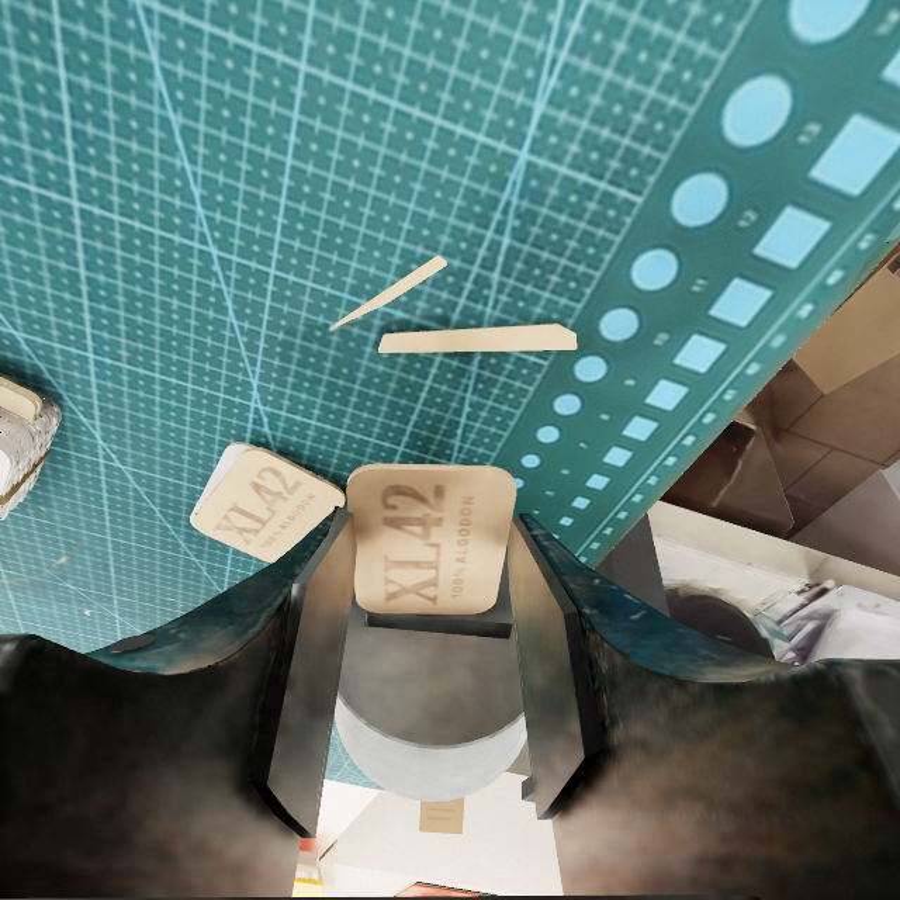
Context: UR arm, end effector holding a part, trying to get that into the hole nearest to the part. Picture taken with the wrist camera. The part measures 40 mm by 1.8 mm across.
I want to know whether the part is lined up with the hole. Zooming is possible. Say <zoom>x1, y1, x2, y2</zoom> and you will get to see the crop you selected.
<zoom>300, 360, 610, 670</zoom>
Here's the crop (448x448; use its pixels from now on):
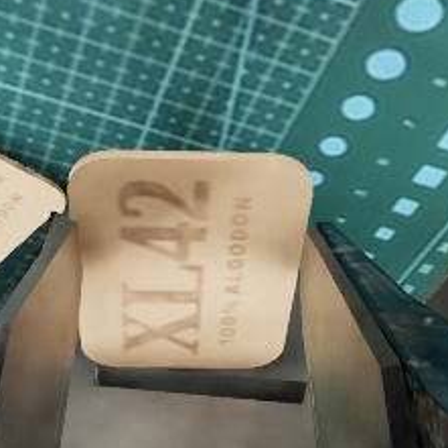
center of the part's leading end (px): (182, 363)
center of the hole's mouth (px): (201, 383)
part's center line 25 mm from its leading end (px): (185, 288)
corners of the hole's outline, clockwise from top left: (97, 363), (307, 382), (307, 404), (92, 385)
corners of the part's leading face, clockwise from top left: (99, 359), (264, 360), (264, 368), (98, 367)
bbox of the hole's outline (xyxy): [92, 363, 307, 404]
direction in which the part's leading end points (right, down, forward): [-0.06, 0.74, 0.67]
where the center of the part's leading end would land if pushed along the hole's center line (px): (181, 367)

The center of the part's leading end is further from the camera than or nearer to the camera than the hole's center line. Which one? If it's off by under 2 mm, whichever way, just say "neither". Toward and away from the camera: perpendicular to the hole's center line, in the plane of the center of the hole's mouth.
further

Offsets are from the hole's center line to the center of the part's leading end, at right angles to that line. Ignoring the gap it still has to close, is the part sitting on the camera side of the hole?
No

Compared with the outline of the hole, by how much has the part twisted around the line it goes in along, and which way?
Anticlockwise, 5°.

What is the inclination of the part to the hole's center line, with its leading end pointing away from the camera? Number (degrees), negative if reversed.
-2

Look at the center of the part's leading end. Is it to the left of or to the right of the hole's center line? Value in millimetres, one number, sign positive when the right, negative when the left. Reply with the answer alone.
-4.1

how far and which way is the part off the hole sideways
4.1 mm left
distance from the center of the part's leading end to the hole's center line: 5.4 mm
